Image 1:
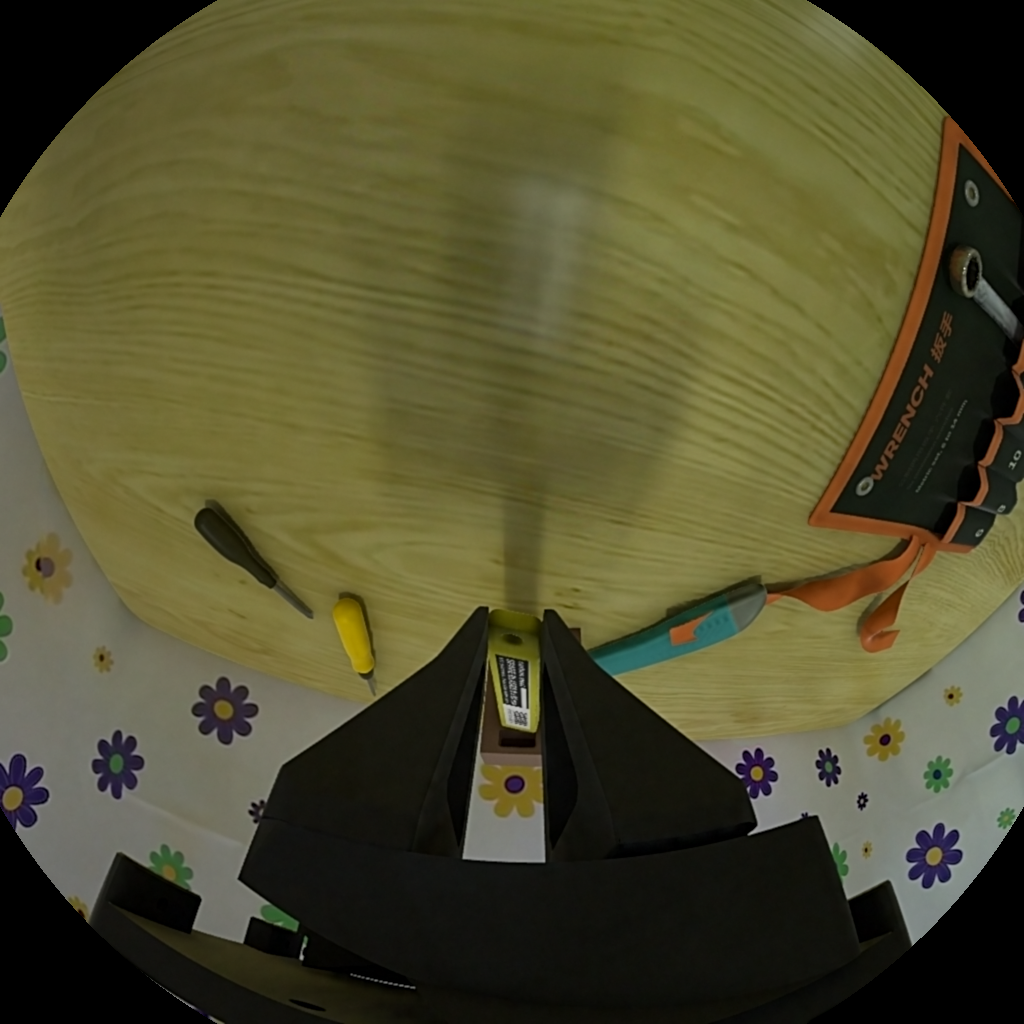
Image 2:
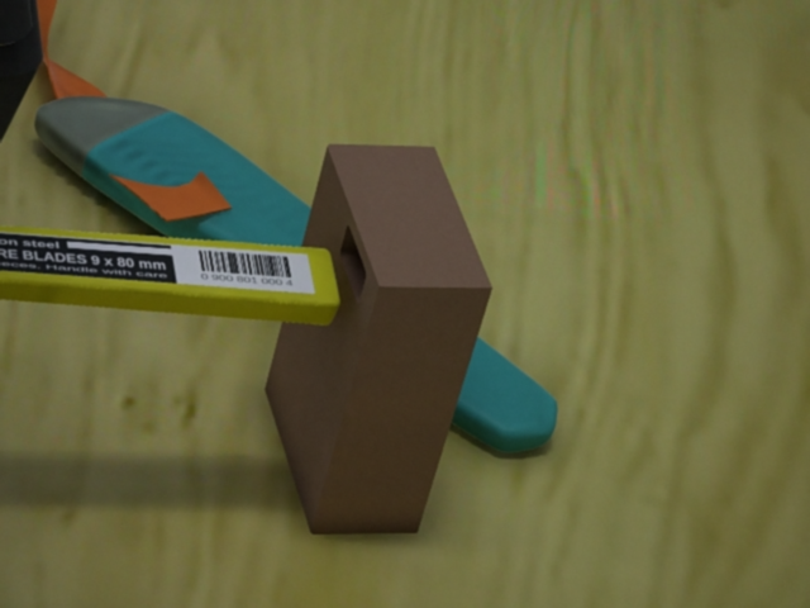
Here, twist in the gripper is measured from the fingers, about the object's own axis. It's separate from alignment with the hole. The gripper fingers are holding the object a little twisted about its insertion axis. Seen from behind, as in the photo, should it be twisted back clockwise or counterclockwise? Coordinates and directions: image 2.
Counterclockwise
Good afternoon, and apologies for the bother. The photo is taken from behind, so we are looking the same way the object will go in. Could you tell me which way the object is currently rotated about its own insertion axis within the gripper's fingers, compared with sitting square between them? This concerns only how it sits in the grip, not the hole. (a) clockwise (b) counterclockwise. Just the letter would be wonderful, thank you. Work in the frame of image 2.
a
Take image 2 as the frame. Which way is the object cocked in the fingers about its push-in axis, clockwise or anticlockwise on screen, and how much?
clockwise, 12°
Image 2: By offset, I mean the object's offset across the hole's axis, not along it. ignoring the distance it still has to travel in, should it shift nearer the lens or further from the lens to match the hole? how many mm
nearer the lens, 6 mm
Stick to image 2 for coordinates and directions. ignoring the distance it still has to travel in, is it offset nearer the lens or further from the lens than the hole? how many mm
further from the lens, 6 mm
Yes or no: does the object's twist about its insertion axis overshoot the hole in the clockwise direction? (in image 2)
Yes
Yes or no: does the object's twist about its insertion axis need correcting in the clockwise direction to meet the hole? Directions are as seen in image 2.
No
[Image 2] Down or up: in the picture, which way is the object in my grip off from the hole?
down
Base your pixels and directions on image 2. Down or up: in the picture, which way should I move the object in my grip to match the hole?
up
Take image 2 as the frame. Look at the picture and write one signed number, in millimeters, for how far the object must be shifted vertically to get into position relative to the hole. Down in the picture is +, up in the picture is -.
-5 mm
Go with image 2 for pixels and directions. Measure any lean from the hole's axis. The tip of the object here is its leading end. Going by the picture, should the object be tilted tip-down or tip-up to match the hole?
tip-up
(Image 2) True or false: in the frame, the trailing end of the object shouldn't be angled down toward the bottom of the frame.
False
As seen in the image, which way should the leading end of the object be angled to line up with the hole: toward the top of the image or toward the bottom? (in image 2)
top
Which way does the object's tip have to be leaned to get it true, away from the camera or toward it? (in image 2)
Toward
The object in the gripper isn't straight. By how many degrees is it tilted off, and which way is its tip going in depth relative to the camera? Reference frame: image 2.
2°, tip away from the camera
